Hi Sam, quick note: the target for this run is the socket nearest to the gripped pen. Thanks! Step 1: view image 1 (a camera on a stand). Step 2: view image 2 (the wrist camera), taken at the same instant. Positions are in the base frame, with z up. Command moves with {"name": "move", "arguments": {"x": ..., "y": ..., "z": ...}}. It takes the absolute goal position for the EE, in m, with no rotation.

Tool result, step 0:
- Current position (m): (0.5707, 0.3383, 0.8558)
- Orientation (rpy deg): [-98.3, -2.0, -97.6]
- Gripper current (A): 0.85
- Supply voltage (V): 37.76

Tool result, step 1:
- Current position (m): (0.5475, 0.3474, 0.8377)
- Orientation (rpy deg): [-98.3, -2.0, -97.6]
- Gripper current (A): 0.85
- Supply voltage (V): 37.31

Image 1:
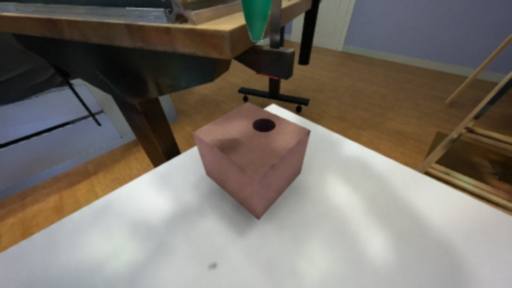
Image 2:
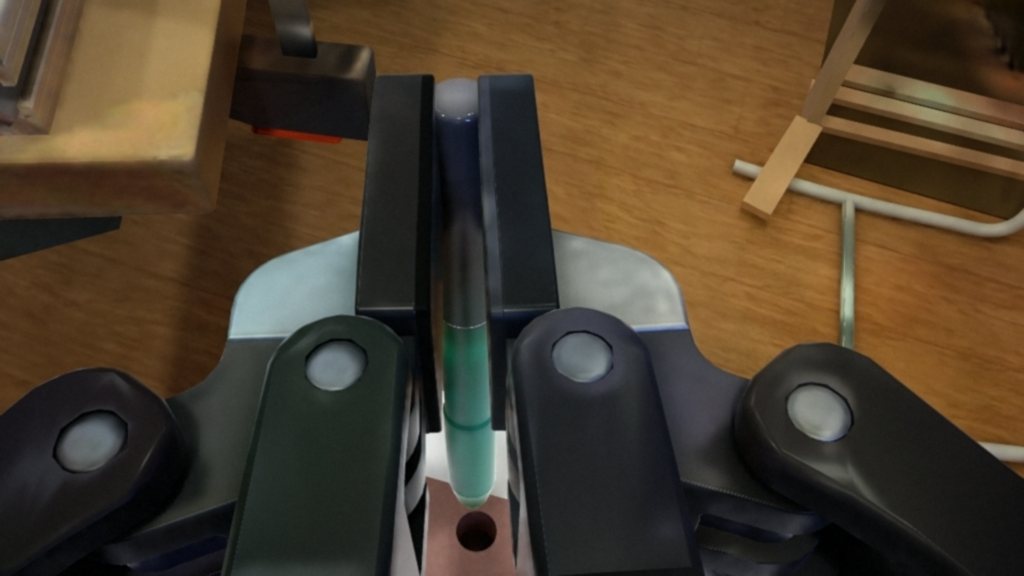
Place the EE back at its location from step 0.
{"name": "move", "arguments": {"x": 0.5707, "y": 0.3383, "z": 0.8558}}
